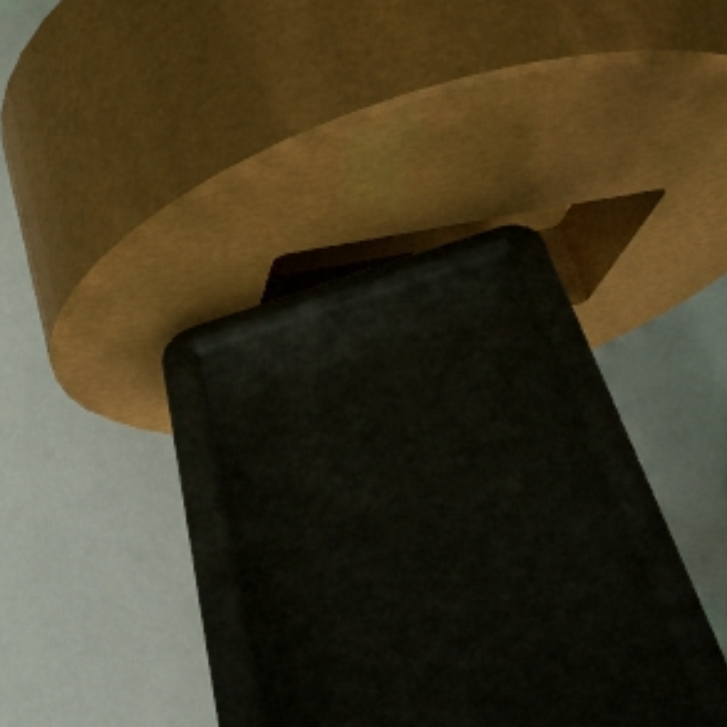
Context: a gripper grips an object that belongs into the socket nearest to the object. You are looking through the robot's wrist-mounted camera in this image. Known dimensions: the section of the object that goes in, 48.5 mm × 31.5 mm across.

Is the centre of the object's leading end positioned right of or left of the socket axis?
Left

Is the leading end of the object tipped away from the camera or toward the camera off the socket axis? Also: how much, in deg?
Away, 24°

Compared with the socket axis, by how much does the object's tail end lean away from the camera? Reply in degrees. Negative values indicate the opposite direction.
-24

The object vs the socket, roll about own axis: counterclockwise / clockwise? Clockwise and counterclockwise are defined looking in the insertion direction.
Counterclockwise

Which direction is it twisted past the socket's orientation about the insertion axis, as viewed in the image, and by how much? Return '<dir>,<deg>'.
counterclockwise,19
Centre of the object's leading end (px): (372, 355)
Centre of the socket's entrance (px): (446, 282)
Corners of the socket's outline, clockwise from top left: (274, 255), (669, 187), (585, 303), (239, 369)
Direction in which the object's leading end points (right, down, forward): [-0.19, -0.67, 0.72]
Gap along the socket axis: 7 mm
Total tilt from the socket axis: 24°
